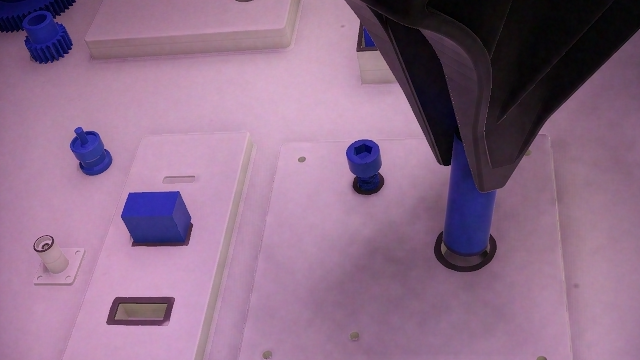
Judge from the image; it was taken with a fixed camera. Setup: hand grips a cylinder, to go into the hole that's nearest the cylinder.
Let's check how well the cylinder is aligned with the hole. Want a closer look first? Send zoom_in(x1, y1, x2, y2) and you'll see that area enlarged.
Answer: zoom_in(370, 160, 520, 310)
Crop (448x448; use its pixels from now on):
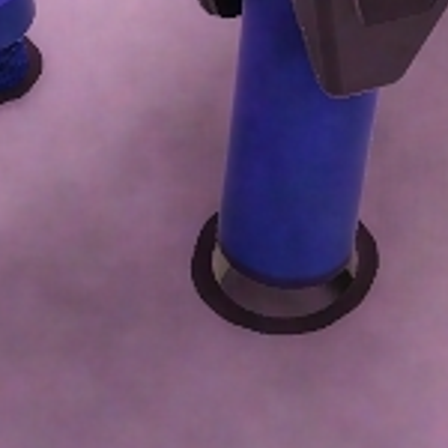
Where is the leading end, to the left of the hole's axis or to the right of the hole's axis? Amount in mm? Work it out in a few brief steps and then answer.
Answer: Leading end at (284, 242), hole at (284, 259)
Gap along the axis ≈ 3.6 mm
Pushed straight in, it lands at (285, 260)
Its miss has a component of 1.1 px to the right
Scale that way ≈ 8.44 px/mm
Offset = 1.1 / 8.44 = 0.1 mm
Answer: 0.1 mm right
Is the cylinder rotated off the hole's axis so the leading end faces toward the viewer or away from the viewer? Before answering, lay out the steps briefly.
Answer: If it were straight, the cylinder would be seen about 37° from end-on
It's seen about 45° from end-on
Its back end leans 45 - 37 = 8° away from the viewer, so its leading end points toward the viewer
Answer: toward
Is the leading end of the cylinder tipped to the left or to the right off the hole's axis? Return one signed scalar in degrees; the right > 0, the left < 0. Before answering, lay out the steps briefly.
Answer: Leading end at (284, 242)
20 mm back along its center line: (301, 119)
If it were straight, that would be at (278, 135)
The difference has a component of 24.3 px to the right
At about 8.97 px/mm, that's 24.3 / 8.97 = 2.7 mm
Its back end leans asin(2.7 / 20) = 8° that way, so its leading end points to the left
Answer: -8
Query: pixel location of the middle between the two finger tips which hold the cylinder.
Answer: (302, 50)
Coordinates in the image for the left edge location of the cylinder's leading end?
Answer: (216, 238)
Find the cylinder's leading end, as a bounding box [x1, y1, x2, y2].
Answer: [216, 194, 352, 291]
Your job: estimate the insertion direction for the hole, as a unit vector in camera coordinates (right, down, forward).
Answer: [0.17, 0.66, 0.73]
